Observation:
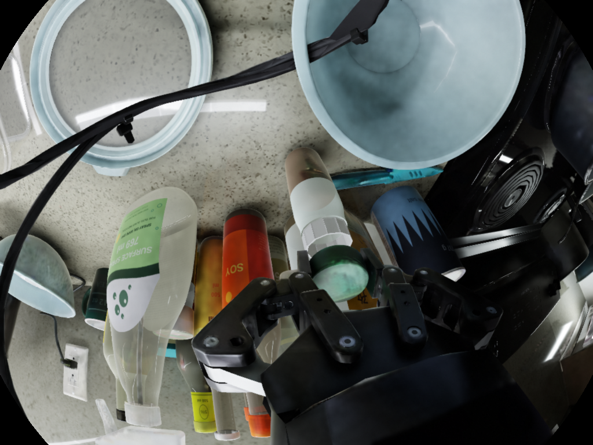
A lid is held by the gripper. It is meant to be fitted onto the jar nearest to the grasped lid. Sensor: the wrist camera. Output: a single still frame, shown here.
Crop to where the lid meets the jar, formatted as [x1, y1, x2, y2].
[270, 220, 370, 320]
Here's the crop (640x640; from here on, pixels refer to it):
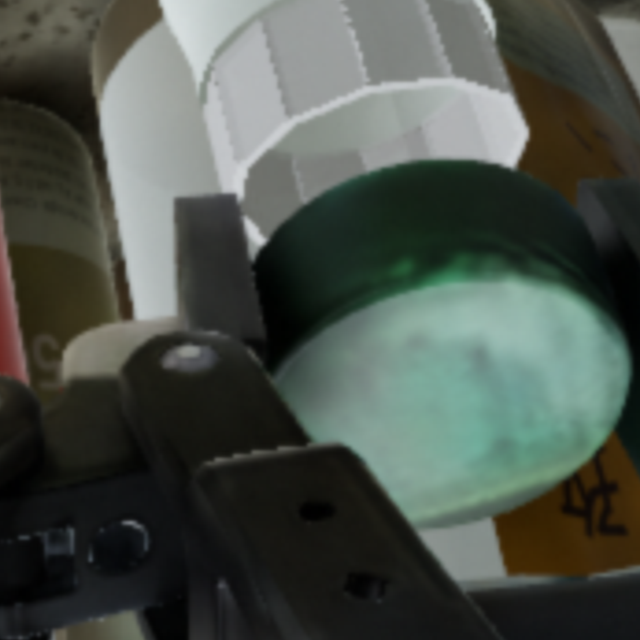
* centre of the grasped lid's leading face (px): (419, 301)
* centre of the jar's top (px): (379, 173)
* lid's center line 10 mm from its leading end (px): (434, 365)
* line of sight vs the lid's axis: 45 degrees
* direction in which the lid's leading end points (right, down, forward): [-0.03, -0.54, 0.84]
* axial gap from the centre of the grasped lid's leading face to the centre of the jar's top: 15.2 mm
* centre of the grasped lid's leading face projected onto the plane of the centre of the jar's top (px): (385, 188)
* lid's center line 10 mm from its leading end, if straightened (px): (443, 380)

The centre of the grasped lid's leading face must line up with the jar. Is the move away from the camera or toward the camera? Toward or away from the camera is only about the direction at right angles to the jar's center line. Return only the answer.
toward

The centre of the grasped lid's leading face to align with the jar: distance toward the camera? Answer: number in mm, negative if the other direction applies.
3.8

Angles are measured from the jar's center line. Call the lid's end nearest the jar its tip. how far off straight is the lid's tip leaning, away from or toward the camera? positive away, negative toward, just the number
+20°

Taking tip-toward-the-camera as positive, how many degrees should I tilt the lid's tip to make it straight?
20 degrees

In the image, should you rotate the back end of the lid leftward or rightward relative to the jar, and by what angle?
Rightward, 3°

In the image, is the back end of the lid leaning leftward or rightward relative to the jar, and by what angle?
Leftward, 3°
